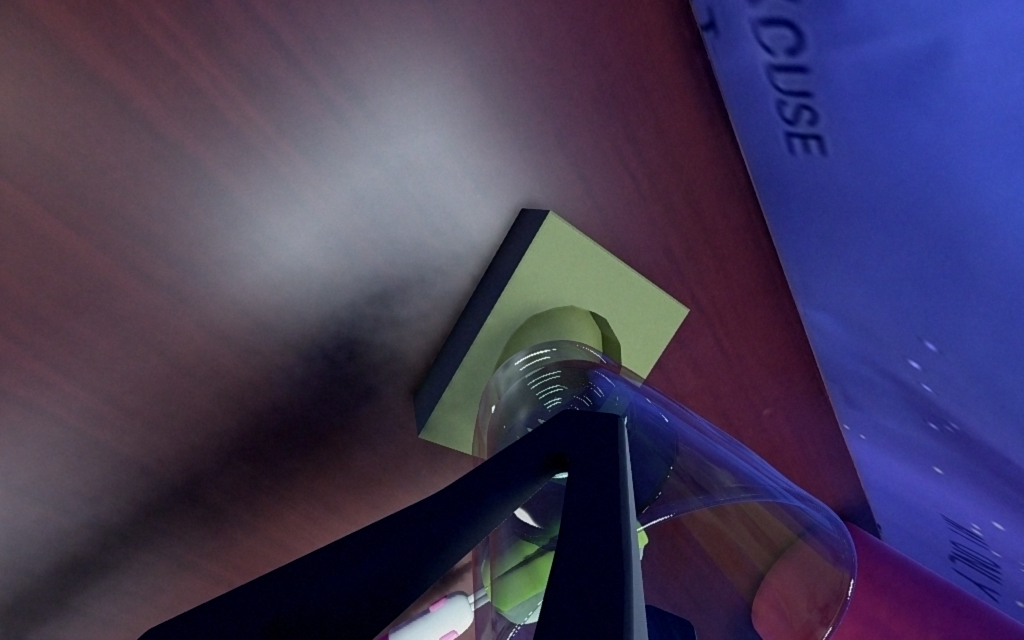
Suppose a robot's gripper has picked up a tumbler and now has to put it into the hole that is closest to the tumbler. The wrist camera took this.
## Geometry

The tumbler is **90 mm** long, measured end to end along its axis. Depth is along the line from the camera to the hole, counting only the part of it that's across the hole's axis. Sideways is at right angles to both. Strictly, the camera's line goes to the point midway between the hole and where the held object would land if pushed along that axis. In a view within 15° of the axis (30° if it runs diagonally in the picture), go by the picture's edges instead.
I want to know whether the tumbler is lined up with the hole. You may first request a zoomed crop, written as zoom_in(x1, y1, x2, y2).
zoom_in(280, 40, 880, 640)
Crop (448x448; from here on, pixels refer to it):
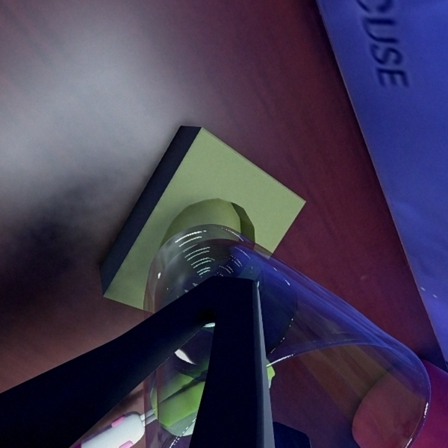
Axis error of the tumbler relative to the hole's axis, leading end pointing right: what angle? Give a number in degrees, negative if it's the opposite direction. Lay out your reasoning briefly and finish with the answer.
Leading end at [202, 273]
50 mm back along its center line: [239, 342]
If it were straight, that would be at [252, 335]
The difference has a component of 13.6 px left
At about 2.52 px/mm, that's 13.6 / 2.52 = 5.4 mm
Its rear end leans asin(5.4 / 50) = 6° that way, so its leading end points right
Final answer: 6
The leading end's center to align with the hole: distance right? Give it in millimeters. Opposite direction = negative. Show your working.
Leading end at [202, 273], hole at [209, 247]
Gap along the axis ≈ 26.6 mm
Pushed straight in, it lands at [185, 252]
Its miss has a component of 21.0 px left
Scale that way ≈ 1.52 px/mm
Offset = 21.0 / 1.52 = 13.8 mm
Final answer: 13.8
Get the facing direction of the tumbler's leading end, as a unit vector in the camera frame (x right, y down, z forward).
[-0.20, -0.34, 0.92]
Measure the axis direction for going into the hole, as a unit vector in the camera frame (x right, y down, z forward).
[-0.30, -0.29, 0.91]
